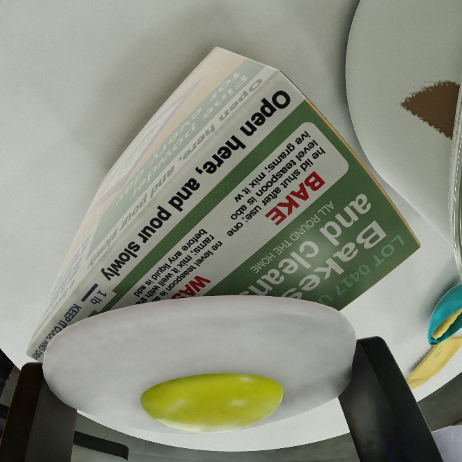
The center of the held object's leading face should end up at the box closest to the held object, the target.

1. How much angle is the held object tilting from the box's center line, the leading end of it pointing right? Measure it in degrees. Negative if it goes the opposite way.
-1
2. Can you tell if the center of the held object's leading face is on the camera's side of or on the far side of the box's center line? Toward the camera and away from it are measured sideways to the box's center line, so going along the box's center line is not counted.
Far side
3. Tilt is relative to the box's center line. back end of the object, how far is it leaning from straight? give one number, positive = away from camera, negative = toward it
+8°
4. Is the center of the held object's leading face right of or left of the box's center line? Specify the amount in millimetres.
Right, 1.0 mm
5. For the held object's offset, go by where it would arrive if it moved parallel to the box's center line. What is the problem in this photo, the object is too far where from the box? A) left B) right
B
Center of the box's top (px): (201, 318)
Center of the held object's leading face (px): (209, 381)
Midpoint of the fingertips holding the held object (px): (203, 364)
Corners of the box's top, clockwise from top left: (281, 63), (423, 248), (165, 419), (21, 356)
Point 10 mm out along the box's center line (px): (203, 355)
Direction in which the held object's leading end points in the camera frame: [-0.05, -0.68, 0.73]
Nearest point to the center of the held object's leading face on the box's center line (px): (203, 346)
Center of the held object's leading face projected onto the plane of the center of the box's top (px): (208, 354)
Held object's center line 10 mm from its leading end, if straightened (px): (212, 420)
